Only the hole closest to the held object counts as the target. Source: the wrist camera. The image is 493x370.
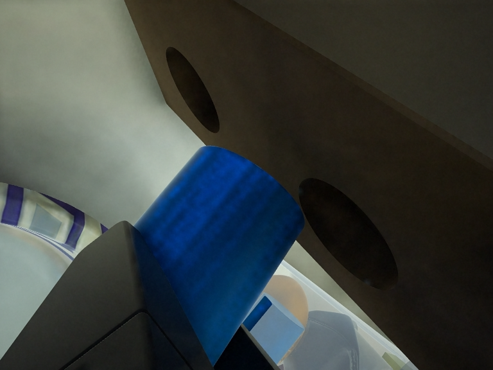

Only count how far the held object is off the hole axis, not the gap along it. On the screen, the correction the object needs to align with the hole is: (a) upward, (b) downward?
(b) downward
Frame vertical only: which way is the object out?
Toward the top
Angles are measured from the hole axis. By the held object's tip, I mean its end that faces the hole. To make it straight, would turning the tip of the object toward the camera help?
Yes
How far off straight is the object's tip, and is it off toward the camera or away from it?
3°, away from the camera
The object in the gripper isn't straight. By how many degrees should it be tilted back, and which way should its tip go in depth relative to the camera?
3°, tip toward the camera
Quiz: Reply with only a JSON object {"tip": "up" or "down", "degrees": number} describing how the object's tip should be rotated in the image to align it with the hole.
{"tip": "down", "degrees": 18}
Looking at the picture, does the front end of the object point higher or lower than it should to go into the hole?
higher
